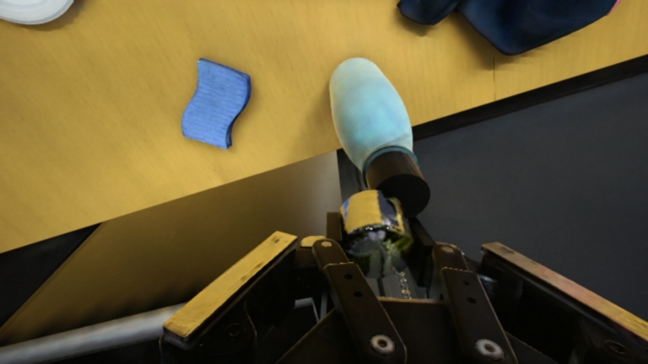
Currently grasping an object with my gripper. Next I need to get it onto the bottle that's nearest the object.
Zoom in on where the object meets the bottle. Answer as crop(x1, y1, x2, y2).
crop(280, 120, 470, 310)
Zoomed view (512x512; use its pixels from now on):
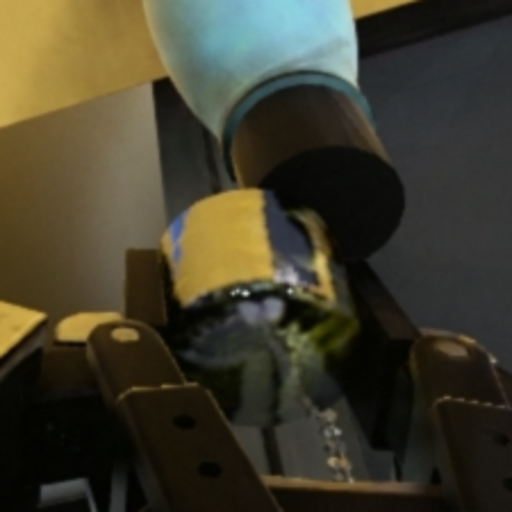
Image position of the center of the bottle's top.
[325, 212]
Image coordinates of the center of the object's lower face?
[246, 260]
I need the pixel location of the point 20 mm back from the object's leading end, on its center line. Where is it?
[255, 327]
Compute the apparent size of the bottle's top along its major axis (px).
161
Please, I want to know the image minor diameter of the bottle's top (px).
123
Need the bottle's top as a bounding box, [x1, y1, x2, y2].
[247, 146, 405, 272]
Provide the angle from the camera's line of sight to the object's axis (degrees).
41.2
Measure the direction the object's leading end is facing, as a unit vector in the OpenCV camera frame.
[0.05, -0.56, 0.83]
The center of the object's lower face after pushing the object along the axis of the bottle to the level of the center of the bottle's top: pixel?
[244, 251]
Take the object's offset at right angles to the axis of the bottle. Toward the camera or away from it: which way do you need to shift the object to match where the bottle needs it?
Toward
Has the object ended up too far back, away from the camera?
Yes
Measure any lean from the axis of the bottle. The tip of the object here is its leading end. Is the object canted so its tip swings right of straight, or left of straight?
Right
